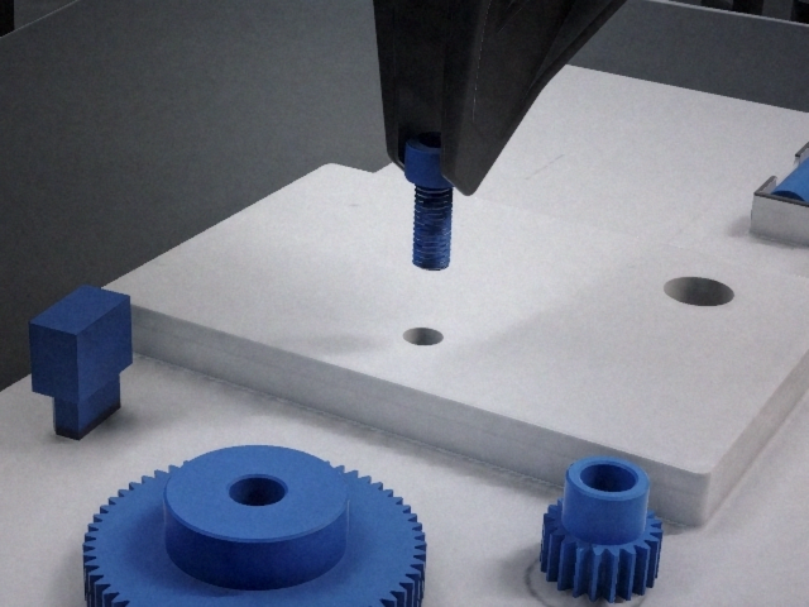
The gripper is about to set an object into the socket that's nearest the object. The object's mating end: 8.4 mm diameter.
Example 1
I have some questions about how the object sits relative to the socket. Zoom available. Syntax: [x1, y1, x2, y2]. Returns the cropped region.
[340, 150, 630, 440]
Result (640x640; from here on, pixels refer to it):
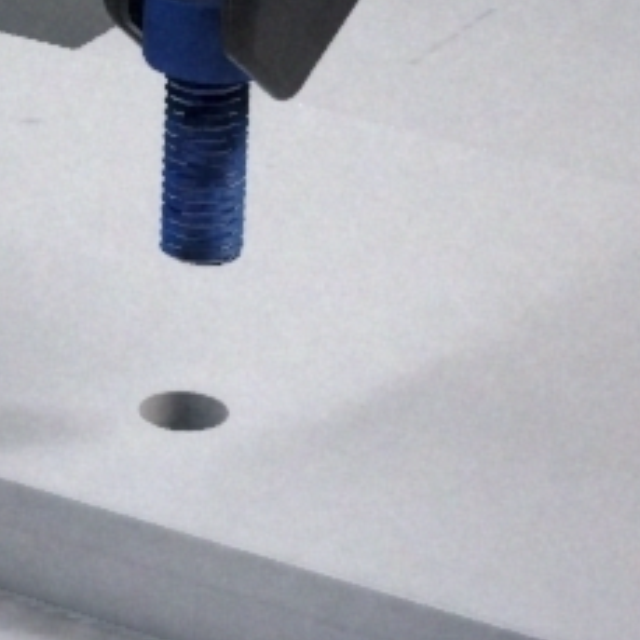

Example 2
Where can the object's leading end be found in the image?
(201, 250)

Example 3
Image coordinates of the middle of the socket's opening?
(183, 410)

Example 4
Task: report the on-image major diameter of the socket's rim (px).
89

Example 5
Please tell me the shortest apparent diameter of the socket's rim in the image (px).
39

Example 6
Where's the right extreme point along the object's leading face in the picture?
(244, 252)

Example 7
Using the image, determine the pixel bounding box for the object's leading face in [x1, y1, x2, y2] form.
[159, 232, 243, 268]

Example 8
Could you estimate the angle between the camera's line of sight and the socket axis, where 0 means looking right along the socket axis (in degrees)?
64

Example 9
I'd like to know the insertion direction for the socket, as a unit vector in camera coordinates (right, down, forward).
[-0.04, 0.90, 0.42]

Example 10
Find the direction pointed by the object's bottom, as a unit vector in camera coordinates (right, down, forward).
[-0.04, 0.90, 0.44]

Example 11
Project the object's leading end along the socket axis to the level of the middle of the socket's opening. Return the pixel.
(191, 425)

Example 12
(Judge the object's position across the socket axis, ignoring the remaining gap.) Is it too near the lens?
Yes

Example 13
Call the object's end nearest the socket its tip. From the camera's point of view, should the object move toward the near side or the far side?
Toward the far side.

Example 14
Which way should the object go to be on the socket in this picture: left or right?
left

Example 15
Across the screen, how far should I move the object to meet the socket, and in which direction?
0.9 mm to the left
